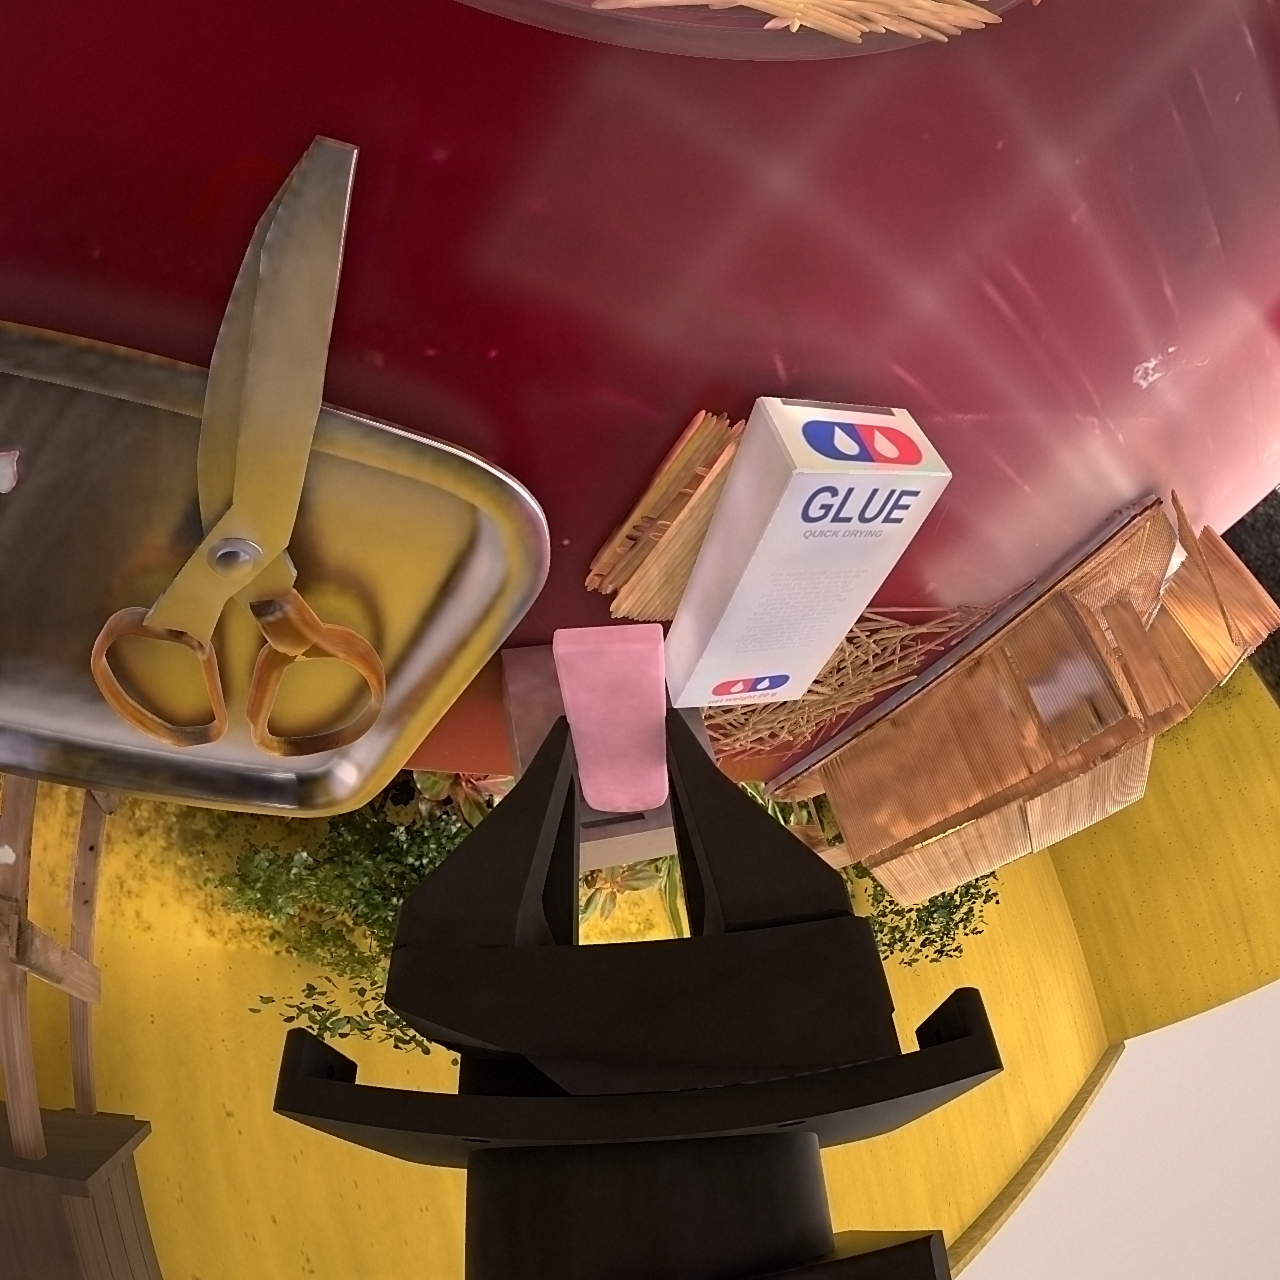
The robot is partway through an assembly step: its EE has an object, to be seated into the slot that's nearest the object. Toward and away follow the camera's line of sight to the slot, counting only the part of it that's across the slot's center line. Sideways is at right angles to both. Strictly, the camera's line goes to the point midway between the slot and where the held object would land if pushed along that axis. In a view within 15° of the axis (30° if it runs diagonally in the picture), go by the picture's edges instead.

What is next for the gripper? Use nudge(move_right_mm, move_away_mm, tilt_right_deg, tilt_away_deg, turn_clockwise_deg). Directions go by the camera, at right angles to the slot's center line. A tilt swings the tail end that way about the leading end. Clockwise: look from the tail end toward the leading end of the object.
nudge(-1.5, -1.3, 17, -7, -13)
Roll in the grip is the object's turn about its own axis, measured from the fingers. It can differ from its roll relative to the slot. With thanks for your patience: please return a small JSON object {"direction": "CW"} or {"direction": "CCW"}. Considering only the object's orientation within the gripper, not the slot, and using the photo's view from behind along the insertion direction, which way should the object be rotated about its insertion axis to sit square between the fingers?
{"direction": "CCW"}
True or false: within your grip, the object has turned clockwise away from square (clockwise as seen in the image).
True
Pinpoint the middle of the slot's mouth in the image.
[619, 809]
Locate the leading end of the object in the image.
[627, 803]
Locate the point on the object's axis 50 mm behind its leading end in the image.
[613, 687]
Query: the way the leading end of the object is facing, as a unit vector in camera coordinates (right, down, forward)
[0.05, 0.73, 0.68]
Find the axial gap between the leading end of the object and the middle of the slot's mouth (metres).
0.0042 m
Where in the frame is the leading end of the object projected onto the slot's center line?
[621, 805]
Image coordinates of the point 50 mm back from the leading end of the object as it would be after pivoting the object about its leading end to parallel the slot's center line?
[663, 730]
